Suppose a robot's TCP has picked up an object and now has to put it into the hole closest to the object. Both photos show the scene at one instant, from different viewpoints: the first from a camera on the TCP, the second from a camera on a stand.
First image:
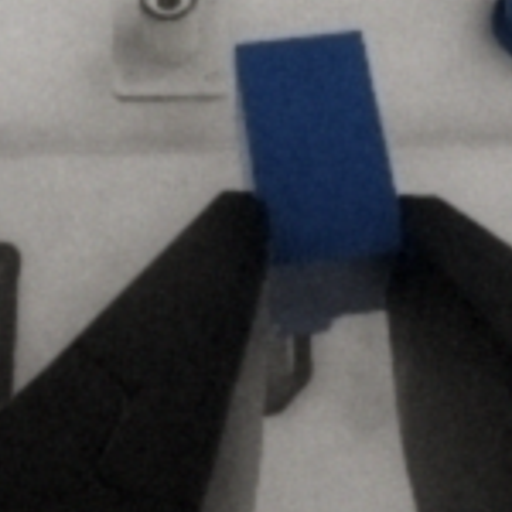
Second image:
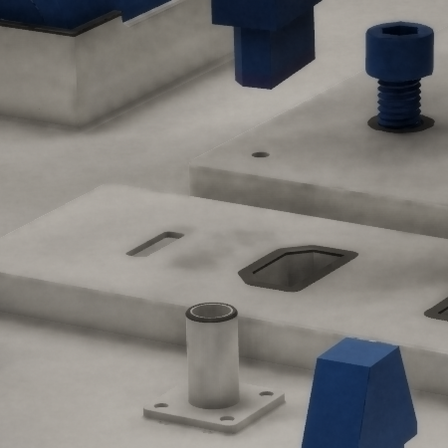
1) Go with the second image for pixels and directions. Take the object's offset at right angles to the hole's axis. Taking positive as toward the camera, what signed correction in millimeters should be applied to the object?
+3 mm
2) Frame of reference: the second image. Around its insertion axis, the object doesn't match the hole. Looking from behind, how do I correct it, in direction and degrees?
Clockwise by 4°
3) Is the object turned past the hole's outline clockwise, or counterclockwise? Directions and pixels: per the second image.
counterclockwise
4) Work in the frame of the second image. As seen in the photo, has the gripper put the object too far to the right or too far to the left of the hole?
It has put it too far to the left.
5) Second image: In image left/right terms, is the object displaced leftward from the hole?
Yes
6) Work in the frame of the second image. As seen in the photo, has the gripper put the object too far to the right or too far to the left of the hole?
It has put it too far to the left.
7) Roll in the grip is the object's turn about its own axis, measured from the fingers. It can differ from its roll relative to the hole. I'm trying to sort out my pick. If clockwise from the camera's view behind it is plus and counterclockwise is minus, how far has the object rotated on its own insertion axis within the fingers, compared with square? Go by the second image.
-8°
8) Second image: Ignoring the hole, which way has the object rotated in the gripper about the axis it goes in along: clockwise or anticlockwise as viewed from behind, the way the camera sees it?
anticlockwise
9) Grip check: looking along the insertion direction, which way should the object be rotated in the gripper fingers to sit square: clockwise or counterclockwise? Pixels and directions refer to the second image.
Clockwise
